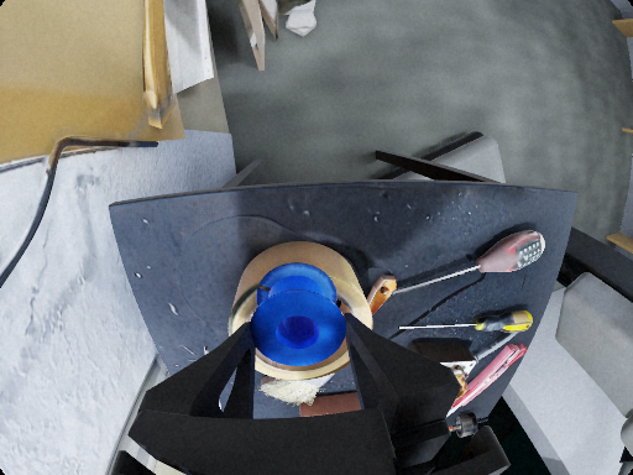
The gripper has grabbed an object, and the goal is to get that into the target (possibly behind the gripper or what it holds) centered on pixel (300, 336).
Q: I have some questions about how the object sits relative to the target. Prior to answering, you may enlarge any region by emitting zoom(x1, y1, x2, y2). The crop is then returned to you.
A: zoom(150, 40, 530, 420)
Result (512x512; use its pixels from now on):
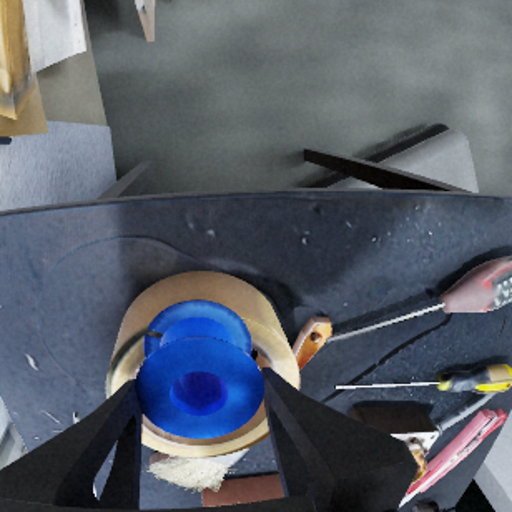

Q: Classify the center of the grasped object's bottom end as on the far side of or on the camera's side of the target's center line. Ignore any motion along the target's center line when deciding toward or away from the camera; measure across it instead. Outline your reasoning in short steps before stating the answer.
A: Leading end at (197, 348), target at (203, 398)
Gap along the axis ≈ 3.6 mm
Pushed straight in, it lands at (197, 343)
Its miss has a component of 55.0 px towards the camera
Scale that way ≈ 1.54 px/mm
Offset = 55.0 / 1.54 = 35.7 mm
Answer: Camera's side

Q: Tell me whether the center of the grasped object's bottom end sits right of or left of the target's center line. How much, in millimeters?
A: Left, 1.1 mm
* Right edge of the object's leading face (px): (251, 345)
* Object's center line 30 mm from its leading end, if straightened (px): (200, 391)
